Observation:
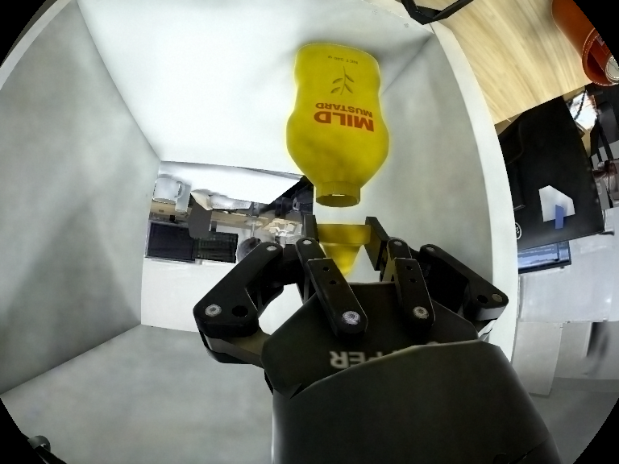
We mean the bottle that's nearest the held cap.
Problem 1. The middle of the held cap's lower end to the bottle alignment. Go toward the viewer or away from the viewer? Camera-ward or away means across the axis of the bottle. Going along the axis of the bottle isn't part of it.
away
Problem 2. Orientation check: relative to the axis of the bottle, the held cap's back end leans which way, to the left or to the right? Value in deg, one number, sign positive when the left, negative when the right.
0
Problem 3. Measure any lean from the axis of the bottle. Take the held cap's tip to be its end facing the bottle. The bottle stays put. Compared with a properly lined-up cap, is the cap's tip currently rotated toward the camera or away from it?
The tip is rotated 11° toward the camera.
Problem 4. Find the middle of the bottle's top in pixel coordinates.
(337, 201)
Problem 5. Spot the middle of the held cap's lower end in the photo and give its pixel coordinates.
(342, 224)
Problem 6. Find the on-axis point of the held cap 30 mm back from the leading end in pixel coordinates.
(340, 269)
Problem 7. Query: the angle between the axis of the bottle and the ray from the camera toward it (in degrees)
72°
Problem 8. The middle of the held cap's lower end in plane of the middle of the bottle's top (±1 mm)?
no
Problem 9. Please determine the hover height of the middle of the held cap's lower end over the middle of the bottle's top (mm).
18.6 mm
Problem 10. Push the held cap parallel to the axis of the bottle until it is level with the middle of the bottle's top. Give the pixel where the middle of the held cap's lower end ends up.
(342, 198)
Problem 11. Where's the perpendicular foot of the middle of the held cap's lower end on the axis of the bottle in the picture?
(337, 226)
